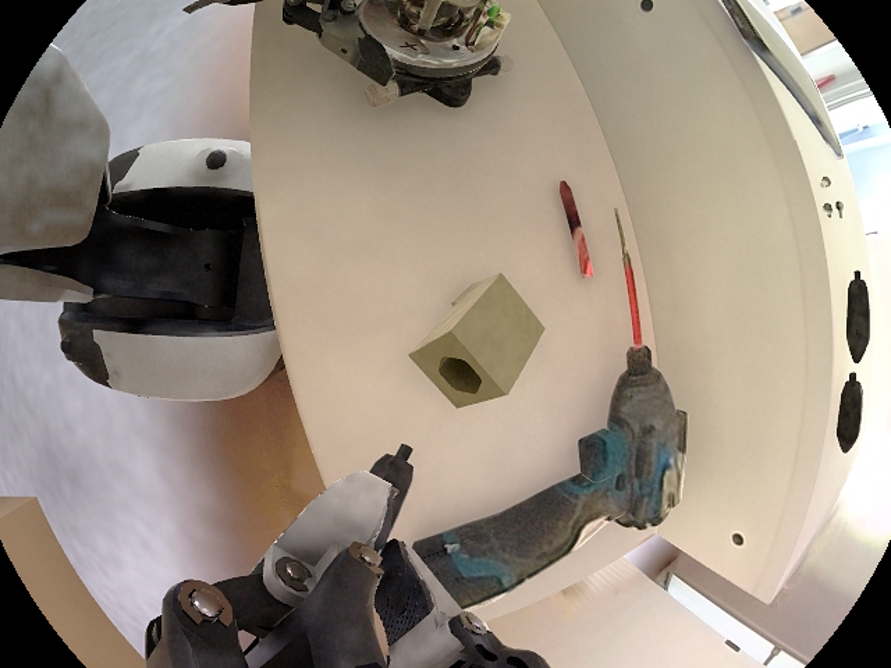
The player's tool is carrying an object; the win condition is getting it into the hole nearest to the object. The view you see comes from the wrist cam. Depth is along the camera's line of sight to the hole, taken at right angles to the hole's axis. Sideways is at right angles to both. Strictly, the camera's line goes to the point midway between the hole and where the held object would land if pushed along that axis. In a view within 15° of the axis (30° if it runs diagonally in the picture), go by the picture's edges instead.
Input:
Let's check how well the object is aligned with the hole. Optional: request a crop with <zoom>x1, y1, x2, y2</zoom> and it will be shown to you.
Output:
<zoom>340, 310, 530, 500</zoom>
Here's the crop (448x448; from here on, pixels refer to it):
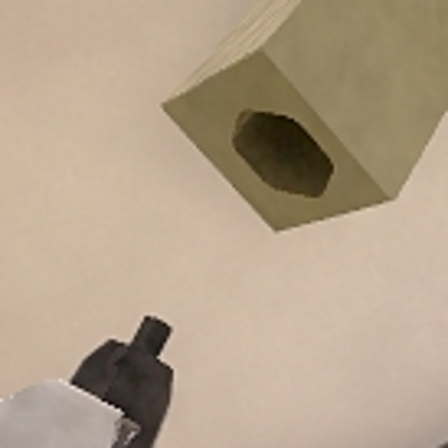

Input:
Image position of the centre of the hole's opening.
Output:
(281, 154)

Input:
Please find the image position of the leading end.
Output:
(158, 324)

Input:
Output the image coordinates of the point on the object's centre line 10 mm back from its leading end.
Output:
(132, 375)

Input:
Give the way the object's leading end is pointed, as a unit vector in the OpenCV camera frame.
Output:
[0.38, -0.68, 0.62]

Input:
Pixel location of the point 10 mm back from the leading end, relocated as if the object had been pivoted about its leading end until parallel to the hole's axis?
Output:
(123, 369)

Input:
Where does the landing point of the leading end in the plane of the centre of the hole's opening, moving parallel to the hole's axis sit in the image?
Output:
(265, 183)

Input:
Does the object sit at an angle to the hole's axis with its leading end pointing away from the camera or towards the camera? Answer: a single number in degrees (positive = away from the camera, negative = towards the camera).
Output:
-1

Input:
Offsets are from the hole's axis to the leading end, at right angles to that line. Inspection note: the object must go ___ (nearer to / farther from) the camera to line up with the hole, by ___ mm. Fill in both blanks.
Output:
Nearer to, 10.6 mm

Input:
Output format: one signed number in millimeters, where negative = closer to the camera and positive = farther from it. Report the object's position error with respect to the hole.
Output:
10.6

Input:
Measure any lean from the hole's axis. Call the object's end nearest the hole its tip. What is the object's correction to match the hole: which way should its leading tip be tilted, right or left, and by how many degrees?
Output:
Right, 10 degrees
